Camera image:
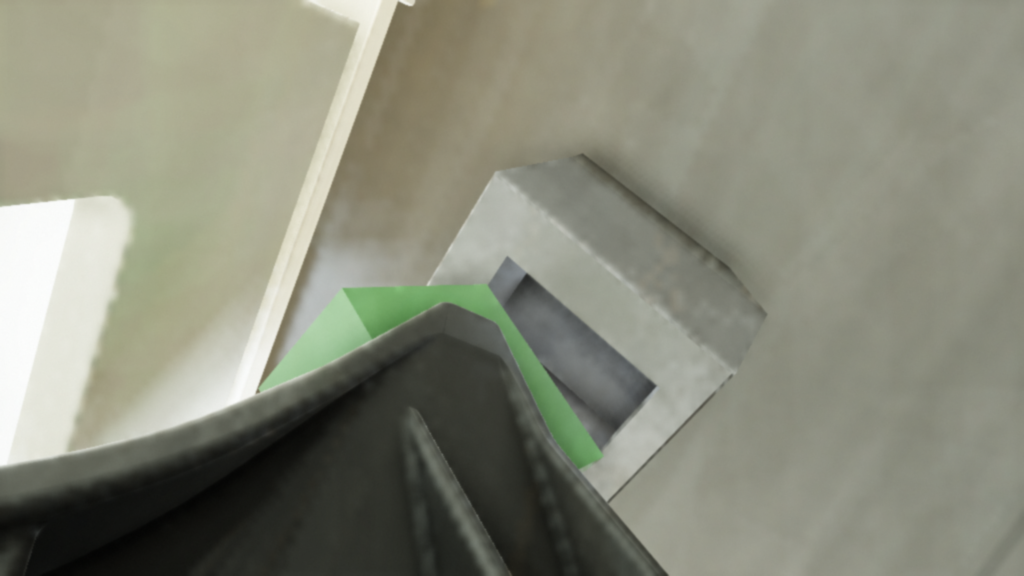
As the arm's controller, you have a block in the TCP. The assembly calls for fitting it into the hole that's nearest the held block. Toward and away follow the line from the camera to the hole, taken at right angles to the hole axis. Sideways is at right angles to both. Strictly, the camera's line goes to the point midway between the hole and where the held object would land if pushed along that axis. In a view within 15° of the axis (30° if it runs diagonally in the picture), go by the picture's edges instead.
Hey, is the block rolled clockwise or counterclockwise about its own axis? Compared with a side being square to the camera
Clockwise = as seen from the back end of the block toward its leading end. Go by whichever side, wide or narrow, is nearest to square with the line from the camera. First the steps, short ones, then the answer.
Across its leading end, its midline runs from (446, 325) to (554, 494)
Square to the camera, that would run from (471, 308) to (525, 507)
So it's rolled about 21° counterclockwise
=> Counterclockwise
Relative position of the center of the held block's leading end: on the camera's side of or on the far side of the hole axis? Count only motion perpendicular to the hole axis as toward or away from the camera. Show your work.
Leading end at (497, 405), hole at (544, 366)
Gap along the axis ≈ 16.1 mm
Pushed straight in, it lands at (534, 376)
Its miss has a component of 14.2 px away from the camera
Scale that way ≈ 4.02 px/mm
Offset = 14.2 / 4.02 = 3.5 mm
=> Far side
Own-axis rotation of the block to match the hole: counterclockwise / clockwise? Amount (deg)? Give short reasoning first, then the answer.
Across its leading end, its midline runs from (446, 325) to (554, 494)
Matched to the hole, that would run from (438, 334) to (564, 485)
So it's rolled about 8° clockwise
=> Counterclockwise, 8 degrees
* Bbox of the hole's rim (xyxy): [446, 255, 660, 474]
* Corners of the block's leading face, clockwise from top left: (486, 283), (604, 456), (508, 528), (409, 363)
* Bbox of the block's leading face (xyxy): [409, 283, 604, 528]
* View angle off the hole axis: 33 degrees
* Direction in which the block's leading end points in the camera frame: [0.55, -0.02, 0.83]
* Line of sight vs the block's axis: 36 degrees
